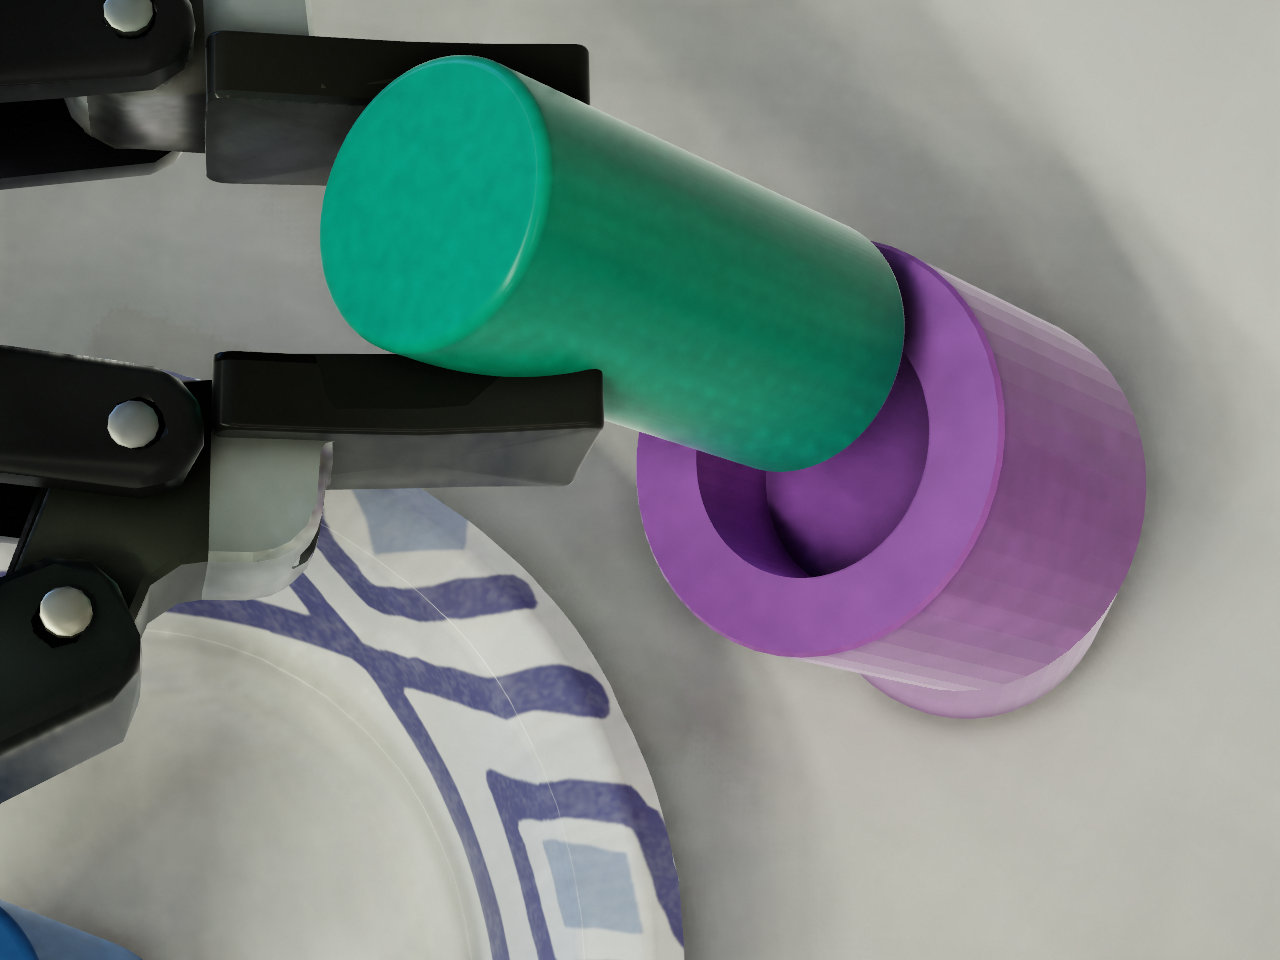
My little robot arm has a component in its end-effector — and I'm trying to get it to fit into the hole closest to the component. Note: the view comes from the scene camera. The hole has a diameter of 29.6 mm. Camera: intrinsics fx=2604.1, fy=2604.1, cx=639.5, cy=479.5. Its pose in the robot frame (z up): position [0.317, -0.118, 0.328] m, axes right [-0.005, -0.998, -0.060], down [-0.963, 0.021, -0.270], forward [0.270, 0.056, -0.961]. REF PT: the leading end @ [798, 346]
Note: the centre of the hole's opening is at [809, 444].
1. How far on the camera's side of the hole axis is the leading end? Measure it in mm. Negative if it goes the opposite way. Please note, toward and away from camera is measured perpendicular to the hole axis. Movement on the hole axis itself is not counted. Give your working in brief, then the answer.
Leading end at [798, 346], hole at [809, 444]
Gap along the axis ≈ 3.6 mm
Pushed straight in, it lands at [815, 353]
Its miss has a component of 26.7 px further from the camera
Scale that way ≈ 7.64 px/mm
Offset = 26.7 / 7.64 = 3.5 mm
=> -3.5

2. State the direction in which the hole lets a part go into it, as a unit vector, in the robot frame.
[0.06, -0.51, -0.86]

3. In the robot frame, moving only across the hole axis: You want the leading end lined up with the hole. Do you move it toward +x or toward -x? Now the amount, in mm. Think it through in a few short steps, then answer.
Move toward the bottom of the picture ≈ 9.6 mm, along [-0.88, 0.37, -0.28]
Move further from the camera ≈ -3.5 mm, along [0.46, 0.78, -0.43]
x: 9.6 × -0.88 + -3.5 × 0.46 = -10.1 mm
=> -x, 10.1 mm

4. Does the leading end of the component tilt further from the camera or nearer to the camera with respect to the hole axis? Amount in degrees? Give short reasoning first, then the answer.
If it were straight, the component would be seen about 33° from end-on
It's seen about 37° from end-on
Its tail end leans 37 - 33 = 4° further from the camera, so its leading end points nearer to the camera
=> nearer, 4 degrees

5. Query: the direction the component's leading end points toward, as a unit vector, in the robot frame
[0.03, -0.56, -0.83]

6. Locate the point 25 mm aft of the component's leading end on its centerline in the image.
[660, 292]

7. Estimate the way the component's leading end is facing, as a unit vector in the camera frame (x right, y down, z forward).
[0.61, 0.18, 0.77]

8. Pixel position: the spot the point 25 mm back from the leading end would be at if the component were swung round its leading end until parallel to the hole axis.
[672, 296]
